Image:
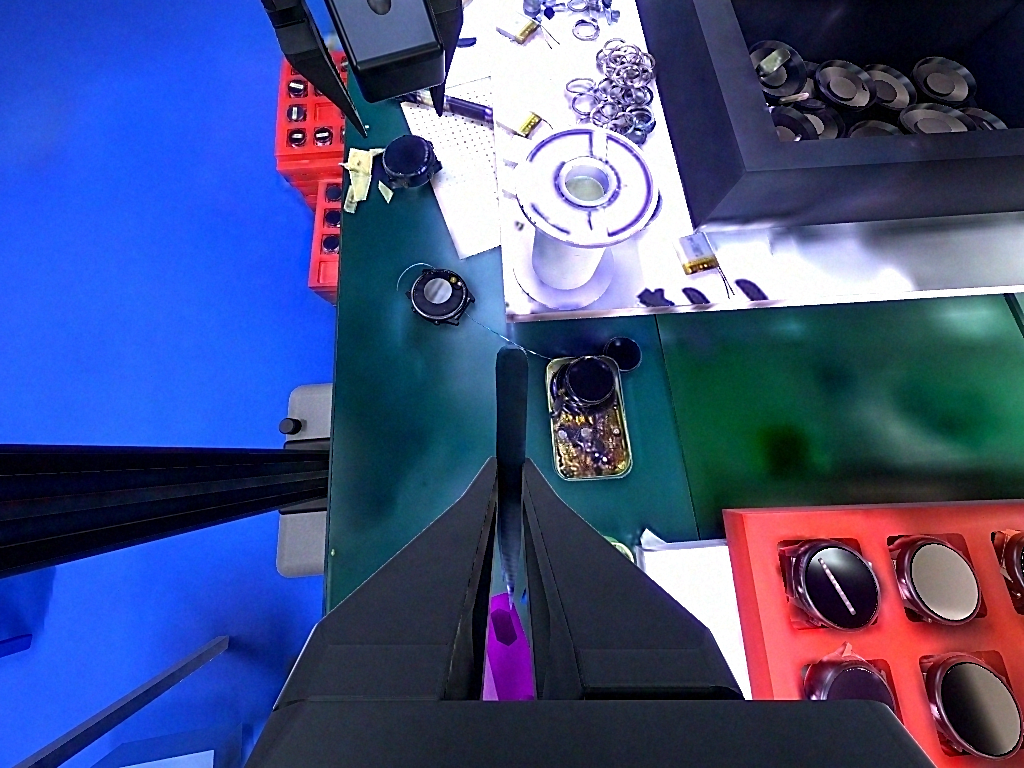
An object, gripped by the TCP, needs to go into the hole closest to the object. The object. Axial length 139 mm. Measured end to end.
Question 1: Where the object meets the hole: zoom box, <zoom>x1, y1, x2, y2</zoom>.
<zoom>420, 490, 610, 680</zoom>
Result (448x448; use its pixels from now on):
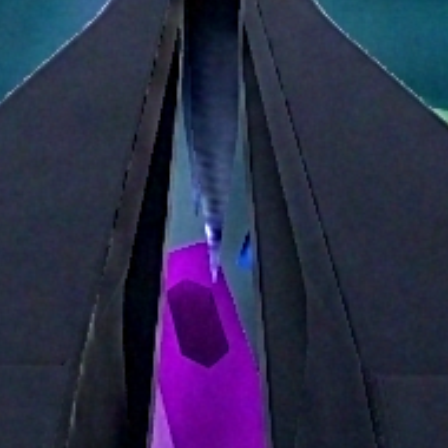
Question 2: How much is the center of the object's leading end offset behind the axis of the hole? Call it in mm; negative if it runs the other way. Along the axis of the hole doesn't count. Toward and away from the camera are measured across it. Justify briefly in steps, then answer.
Leading end at (205,245), hole at (196,321)
Gap along the axis ≈ 10.1 mm
Pushed straight in, it lands at (203,280)
Its miss has a component of 40.8 px away from the viewer
Scale that way ≈ 4.73 px/mm
Offset = 40.8 / 4.73 = 8.6 mm
Final answer: 8.6
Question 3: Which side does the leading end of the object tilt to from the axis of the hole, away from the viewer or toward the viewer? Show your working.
If it were straight, the object would be seen about 39° from end-on
It's seen about 23° from end-on
Its rear end leans 39 - 23 = 16° toward the viewer, so its leading end points away from the viewer
Final answer: away
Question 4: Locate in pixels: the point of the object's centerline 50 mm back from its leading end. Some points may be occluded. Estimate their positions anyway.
(208,111)
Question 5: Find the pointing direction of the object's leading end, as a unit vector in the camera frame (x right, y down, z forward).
[-0.02, 0.85, 0.53]
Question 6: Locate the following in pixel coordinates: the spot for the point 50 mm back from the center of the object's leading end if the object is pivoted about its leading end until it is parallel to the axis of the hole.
(212,52)
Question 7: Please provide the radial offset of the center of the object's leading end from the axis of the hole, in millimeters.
8.7 mm
